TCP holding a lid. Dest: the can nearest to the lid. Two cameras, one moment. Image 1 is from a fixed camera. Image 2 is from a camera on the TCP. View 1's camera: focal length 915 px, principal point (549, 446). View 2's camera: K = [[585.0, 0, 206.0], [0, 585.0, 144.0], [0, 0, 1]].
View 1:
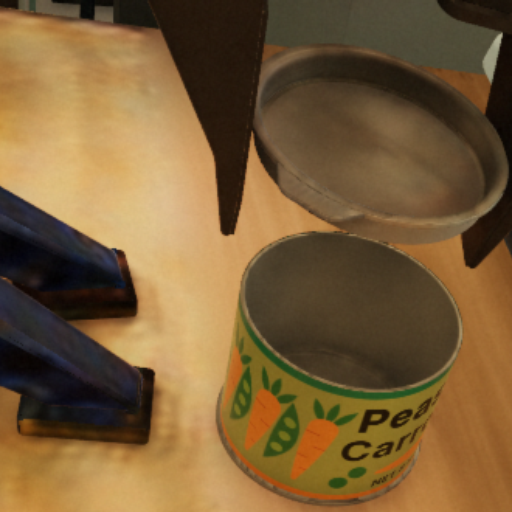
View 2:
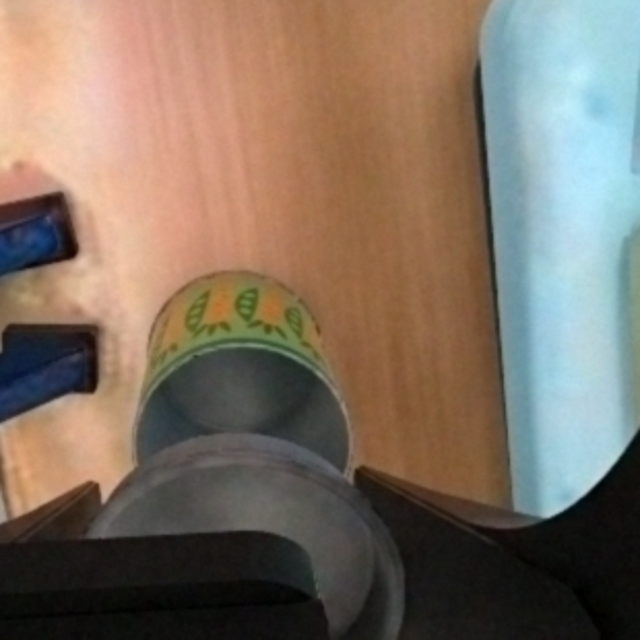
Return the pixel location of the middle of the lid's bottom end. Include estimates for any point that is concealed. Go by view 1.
(374, 159)

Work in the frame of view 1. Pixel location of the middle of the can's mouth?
(356, 306)

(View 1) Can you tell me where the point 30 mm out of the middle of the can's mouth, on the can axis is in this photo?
(380, 225)

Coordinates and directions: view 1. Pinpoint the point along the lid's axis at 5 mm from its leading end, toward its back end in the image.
(379, 144)

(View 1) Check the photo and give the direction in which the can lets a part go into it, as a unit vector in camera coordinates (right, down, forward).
[-0.36, 0.60, 0.72]

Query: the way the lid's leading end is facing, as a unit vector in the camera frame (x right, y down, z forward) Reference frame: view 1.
[-0.39, 0.56, 0.74]

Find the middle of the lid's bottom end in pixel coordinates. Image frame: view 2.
(233, 558)

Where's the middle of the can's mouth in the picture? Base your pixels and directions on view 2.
(242, 447)

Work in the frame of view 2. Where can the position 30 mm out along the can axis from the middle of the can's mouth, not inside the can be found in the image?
(248, 531)

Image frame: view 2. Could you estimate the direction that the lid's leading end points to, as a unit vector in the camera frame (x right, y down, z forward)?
[-0.01, -0.19, 0.98]

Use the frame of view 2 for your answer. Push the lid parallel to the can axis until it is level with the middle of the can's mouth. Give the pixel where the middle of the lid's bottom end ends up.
(227, 425)

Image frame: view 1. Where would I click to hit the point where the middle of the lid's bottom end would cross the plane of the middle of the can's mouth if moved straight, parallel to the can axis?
(340, 287)

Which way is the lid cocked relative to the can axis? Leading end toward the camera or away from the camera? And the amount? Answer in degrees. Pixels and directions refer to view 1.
away, 2 degrees

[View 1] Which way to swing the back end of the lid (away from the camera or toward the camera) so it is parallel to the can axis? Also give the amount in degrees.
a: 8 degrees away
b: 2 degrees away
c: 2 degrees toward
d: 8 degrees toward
b

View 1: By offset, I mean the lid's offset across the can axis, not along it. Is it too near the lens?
No

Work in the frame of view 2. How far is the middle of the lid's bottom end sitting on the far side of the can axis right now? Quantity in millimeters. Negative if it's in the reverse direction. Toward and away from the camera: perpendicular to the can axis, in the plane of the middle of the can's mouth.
-7.1

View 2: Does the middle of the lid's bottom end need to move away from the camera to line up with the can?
yes

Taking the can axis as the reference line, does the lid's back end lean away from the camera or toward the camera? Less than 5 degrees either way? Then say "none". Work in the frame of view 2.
none
